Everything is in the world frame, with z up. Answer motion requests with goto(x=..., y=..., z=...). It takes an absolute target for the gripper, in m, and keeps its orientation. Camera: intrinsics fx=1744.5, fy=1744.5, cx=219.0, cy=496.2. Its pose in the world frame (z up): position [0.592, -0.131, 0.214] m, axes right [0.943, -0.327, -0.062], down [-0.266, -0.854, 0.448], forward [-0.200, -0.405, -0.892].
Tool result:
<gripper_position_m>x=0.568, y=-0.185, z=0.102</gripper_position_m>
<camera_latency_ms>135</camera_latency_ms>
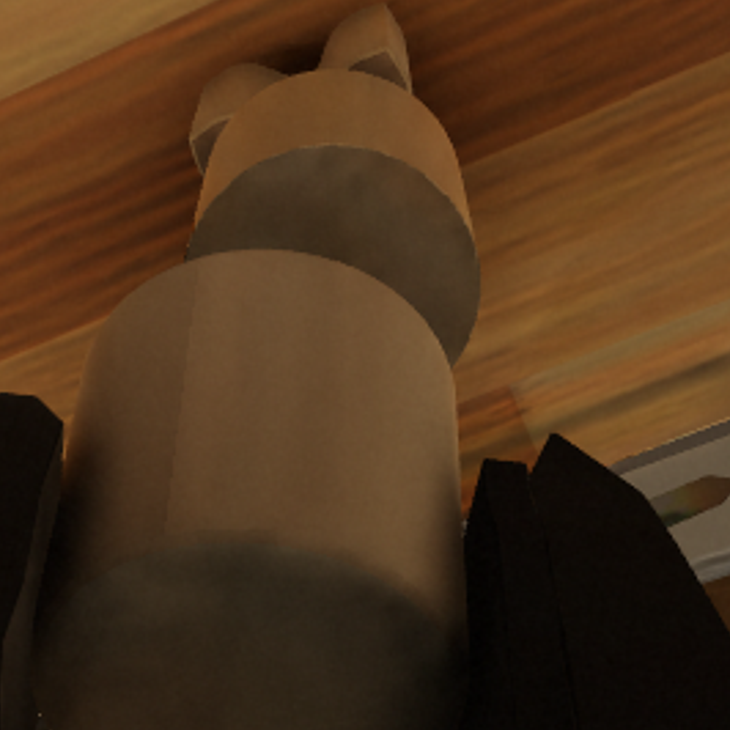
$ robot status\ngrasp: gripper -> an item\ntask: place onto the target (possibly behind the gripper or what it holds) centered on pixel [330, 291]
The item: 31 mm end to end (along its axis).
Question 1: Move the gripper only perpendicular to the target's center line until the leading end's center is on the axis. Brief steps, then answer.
Now at x=0.568, y=-0.185, z=0.102
Move by x=0.003, y=-0.005, z=0.000
x: 0.568 + 0.003 = 0.571
y: -0.185 - 0.005 = -0.190
z: 0.102 + 0.000 = 0.102
Final answer: goto(x=0.571, y=-0.190, z=0.102)
